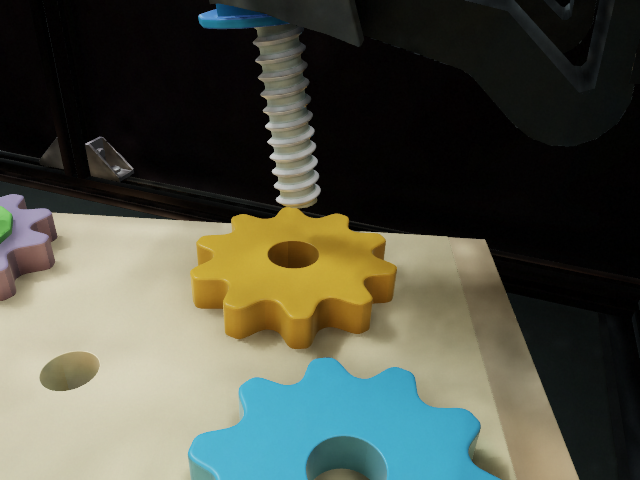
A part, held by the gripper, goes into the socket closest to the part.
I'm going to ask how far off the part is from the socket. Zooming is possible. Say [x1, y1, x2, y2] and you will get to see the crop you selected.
[140, 20, 470, 350]
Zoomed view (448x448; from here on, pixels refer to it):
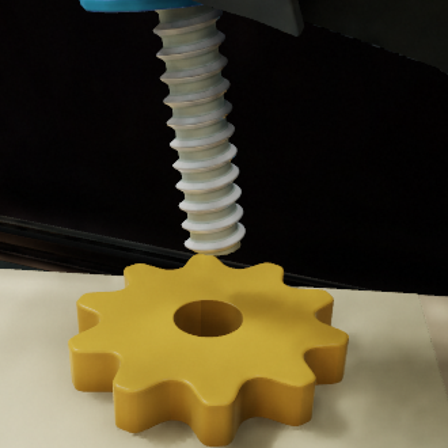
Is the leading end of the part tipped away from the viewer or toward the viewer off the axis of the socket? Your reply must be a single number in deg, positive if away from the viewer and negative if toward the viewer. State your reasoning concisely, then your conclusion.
Leading end at (212, 247)
30 mm back along its center line: (193, 94)
If it were straight, that would be at (215, 95)
The difference has a component of 2.4 px away from the viewer
At about 1.6 px/mm, that's 2.4 / 1.6 = 1.5 mm
Its tail end leans asin(1.5 / 30) = 3° that way, so its leading end points toward the viewer
Answer: -3
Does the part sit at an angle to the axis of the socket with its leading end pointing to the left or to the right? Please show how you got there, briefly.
Leading end at (212, 247)
30 mm back along its center line: (193, 94)
If it were straight, that would be at (215, 95)
The difference has a component of 22.5 px to the left
At about 5.66 px/mm, that's 22.5 / 5.66 = 4.0 mm
Its tail end leans asin(4.0 / 30) = 8° that way, so its leading end points to the right
Answer: Right
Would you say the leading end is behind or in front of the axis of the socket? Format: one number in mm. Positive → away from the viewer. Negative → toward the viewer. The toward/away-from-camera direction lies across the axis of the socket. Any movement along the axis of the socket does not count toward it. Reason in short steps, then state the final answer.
Leading end at (212, 247), socket at (208, 317)
Gap along the axis ≈ 11.0 mm
Pushed straight in, it lands at (211, 295)
Its miss has a component of 22.3 px away from the viewer
Scale that way ≈ 2.63 px/mm
Offset = 22.3 / 2.63 = 8.5 mm
Answer: 8.5
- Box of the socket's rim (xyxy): [173, 299, 243, 336]
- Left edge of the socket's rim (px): (173, 316)
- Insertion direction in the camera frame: [-0.04, 0.86, 0.51]
